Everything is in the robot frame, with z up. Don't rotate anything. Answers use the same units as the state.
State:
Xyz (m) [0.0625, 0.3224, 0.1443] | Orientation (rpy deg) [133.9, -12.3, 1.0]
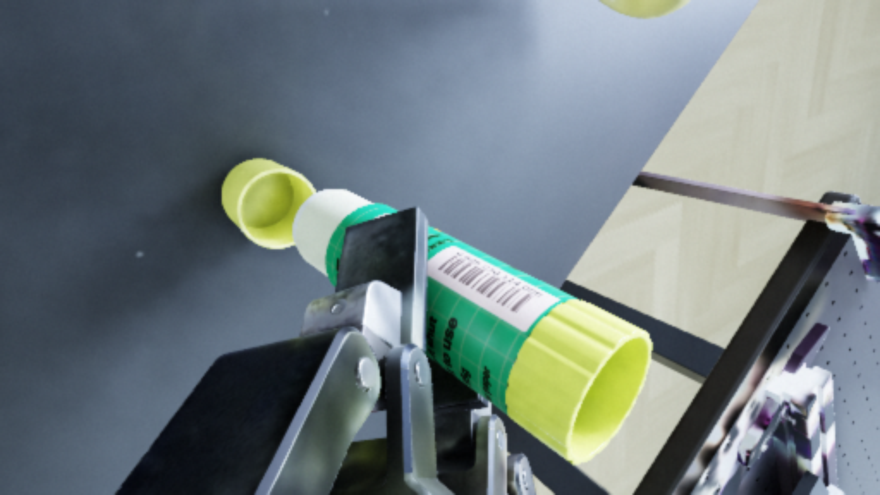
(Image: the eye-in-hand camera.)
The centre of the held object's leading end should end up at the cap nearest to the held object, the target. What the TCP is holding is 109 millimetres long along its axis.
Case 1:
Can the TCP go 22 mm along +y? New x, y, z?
[0.0625, 0.3444, 0.1443]
